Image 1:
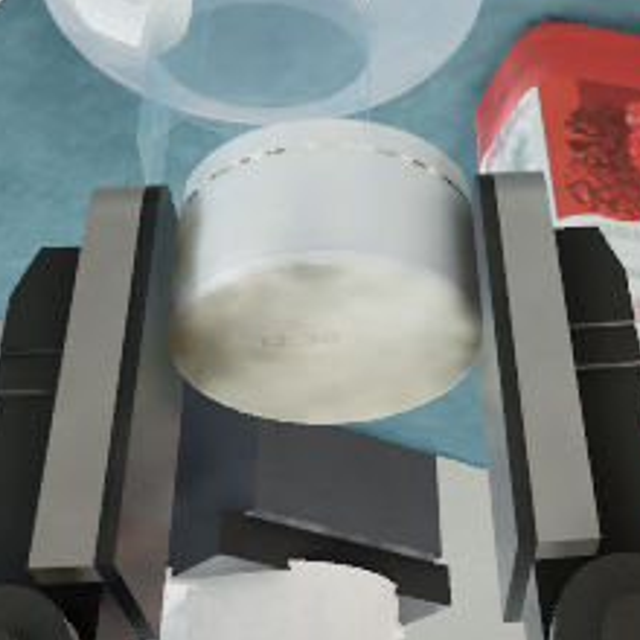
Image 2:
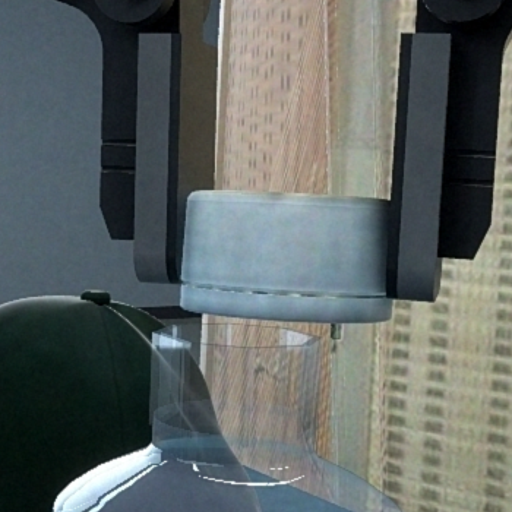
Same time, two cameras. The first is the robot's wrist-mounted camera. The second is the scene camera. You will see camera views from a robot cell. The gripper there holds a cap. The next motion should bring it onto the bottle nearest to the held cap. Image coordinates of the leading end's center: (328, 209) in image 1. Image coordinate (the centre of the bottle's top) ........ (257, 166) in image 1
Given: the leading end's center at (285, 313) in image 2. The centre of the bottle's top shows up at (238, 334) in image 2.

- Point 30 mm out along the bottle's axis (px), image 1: (243, 429)
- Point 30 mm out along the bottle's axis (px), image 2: (246, 140)
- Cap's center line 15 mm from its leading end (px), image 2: (290, 213)
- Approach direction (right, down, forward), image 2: [-0.04, 1.00, 0.05]
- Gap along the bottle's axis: 4.2 mm
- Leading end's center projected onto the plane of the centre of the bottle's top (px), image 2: (283, 341)
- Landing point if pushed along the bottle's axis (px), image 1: (328, 177)

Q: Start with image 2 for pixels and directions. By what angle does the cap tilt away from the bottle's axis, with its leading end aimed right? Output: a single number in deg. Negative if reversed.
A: -0.5

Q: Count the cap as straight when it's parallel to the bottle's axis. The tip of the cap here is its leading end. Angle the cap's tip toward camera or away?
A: away

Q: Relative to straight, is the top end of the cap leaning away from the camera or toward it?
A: It leans 2.8 degrees away from the camera.

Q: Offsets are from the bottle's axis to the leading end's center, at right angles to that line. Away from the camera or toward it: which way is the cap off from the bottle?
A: toward
